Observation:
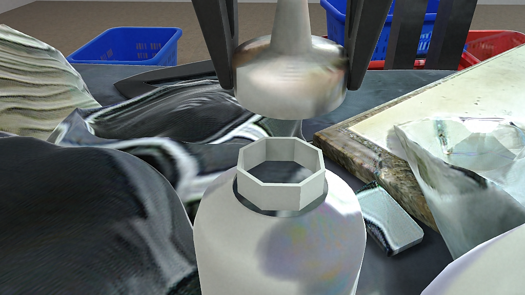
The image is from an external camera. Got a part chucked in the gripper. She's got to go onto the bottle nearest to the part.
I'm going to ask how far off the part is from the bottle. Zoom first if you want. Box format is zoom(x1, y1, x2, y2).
zoom(160, 0, 430, 270)
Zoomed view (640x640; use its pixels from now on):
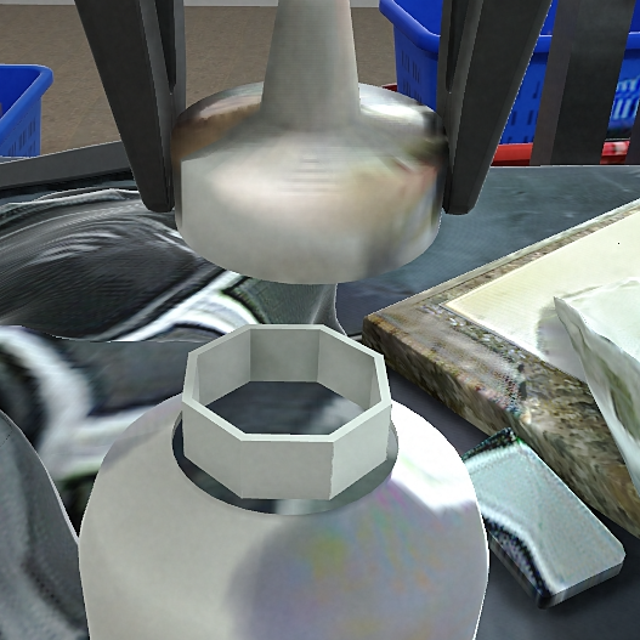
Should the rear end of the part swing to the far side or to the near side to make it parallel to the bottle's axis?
Far side
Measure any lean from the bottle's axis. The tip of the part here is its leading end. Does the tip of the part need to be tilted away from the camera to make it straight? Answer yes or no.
no
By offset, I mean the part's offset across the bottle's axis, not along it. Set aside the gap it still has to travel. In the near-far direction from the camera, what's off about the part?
It's too far from the camera.
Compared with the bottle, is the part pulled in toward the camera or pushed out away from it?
Pushed out
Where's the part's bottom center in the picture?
(306, 215)
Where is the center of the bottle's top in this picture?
(285, 376)
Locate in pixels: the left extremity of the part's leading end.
(176, 213)
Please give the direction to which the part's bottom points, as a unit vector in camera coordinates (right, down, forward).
[0.01, 0.79, 0.62]
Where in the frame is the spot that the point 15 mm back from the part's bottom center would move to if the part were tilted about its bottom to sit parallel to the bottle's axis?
(309, 111)
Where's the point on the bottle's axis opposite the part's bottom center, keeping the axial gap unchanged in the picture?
(288, 246)
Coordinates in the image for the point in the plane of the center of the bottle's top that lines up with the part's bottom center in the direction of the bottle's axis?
(302, 340)
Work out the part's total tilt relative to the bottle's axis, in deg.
5
